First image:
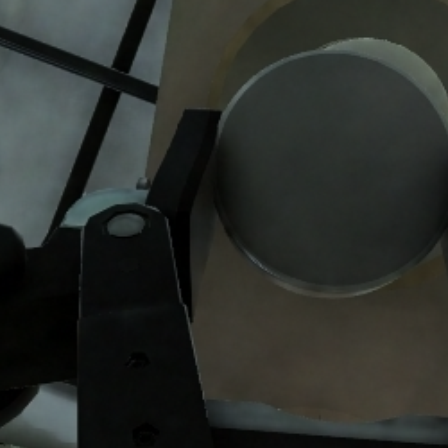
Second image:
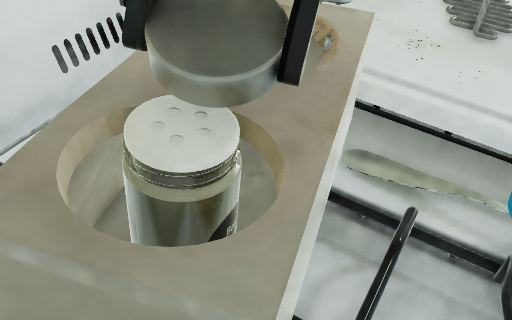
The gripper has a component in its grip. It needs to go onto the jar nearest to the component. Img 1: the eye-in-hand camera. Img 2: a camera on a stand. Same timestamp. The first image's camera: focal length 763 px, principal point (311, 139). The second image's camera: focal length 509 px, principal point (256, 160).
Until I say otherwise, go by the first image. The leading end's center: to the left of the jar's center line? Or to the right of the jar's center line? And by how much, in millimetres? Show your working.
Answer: Leading end at (330, 180), jar at (366, 126)
Gap along the axis ≈ 22.6 mm
Pushed straight on, it lands at (322, 173)
Its miss has a component of 43.9 px left
Scale that way ≈ 4.47 px/mm
Offset = 43.9 / 4.47 = 9.8 mm
=> Left, 9.8 mm

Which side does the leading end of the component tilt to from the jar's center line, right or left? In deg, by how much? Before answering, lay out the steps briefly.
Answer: Leading end at (330, 180)
10 mm back along its center line: (334, 168)
If it were straight, that would be at (334, 185)
The difference has a component of 0.2 px right
At about 5.53 px/mm, that's 0.2 / 5.53 = 0.0 mm
Its rear end leans asin(0.0 / 10) = 0° that way
=> 0 degrees

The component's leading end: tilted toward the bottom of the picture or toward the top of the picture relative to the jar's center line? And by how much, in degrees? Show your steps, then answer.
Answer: Leading end at (330, 180)
10 mm back along its center line: (334, 168)
If it were straight, that would be at (334, 185)
The difference has a component of 15.9 px toward the top of the picture
At about 5.54 px/mm, that's 15.9 / 5.54 = 2.9 mm
Its rear end leans asin(2.9 / 10) = 17° that way, so its leading end points toward the bottom of the picture
=> Down, 17 degrees

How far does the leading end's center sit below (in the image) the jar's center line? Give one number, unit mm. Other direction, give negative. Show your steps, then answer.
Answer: Leading end at (330, 180), jar at (366, 126)
Gap along the axis ≈ 22.6 mm
Pushed straight on, it lands at (322, 173)
Its miss has a component of 47.3 px toward the bottom of the picture
Scale that way ≈ 4.48 px/mm
Offset = 47.3 / 4.48 = 10.6 mm
=> 10.6
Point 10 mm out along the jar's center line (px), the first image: (372, 126)
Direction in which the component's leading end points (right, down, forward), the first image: [-0.05, 0.27, 0.96]
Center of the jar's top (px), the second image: (182, 124)
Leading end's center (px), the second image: (219, 55)
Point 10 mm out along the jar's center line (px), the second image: (182, 100)
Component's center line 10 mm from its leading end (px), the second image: (218, 32)
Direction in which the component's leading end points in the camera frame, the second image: [-0.03, 0.54, 0.84]
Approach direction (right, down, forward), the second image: [-0.08, 0.75, 0.65]
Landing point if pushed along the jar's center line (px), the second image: (216, 111)

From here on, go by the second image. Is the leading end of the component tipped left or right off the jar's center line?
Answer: Right
